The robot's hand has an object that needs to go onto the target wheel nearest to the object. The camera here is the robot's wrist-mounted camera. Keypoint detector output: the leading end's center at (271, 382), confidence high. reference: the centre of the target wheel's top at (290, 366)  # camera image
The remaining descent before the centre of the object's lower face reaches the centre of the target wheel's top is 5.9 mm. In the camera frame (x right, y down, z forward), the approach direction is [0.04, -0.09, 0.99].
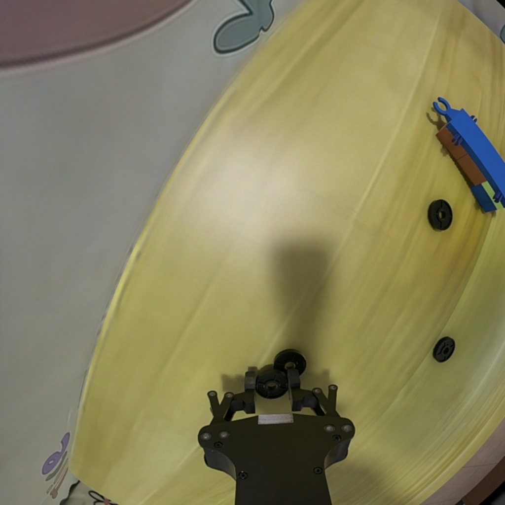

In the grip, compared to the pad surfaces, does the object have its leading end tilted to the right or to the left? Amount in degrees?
Hard to tell from this view: somewhere between 24° left and 6° right. A closer look or another angle would help.
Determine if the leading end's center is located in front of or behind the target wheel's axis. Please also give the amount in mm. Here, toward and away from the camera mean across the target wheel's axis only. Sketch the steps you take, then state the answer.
Leading end at (271, 382), target wheel at (290, 366)
Gap along the axis ≈ 5.9 mm
Pushed straight on, it lands at (271, 378)
Its miss has a component of 9.7 px away from the viewer
Scale that way ≈ 1.0 px/mm
Offset = 9.7 / 1.0 = 9.7 mm
Answer: 9.7 mm behind
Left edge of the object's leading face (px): (254, 384)
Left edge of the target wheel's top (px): (273, 368)
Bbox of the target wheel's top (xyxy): [273, 352, 306, 379]
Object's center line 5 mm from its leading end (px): (271, 386)
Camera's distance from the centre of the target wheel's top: 20.7 cm
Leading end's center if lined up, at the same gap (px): (290, 370)
